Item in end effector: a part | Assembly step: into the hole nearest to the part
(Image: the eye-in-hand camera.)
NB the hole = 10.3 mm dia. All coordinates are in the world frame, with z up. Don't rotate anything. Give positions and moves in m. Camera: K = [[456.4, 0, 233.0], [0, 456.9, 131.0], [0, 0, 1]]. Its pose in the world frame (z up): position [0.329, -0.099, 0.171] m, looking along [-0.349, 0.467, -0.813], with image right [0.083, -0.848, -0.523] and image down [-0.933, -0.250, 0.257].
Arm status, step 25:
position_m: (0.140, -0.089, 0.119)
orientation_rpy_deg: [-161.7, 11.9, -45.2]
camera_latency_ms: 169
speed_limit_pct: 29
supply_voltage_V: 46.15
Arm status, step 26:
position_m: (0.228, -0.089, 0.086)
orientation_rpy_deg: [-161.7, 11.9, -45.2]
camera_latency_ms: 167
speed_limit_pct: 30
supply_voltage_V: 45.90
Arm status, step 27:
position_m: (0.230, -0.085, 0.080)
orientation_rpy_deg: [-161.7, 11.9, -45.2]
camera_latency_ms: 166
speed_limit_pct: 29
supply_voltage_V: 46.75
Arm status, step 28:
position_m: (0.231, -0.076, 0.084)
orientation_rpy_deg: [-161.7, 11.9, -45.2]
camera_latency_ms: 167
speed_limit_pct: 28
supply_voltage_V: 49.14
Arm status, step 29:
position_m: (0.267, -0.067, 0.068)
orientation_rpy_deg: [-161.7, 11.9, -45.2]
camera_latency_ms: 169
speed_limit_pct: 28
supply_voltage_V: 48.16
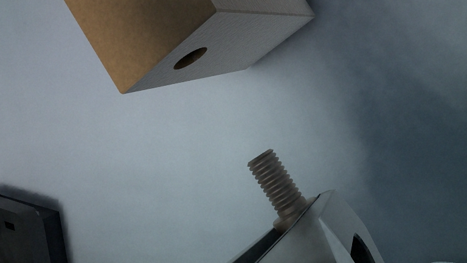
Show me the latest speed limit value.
28%
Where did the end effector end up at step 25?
(0.140, -0.089, 0.119)
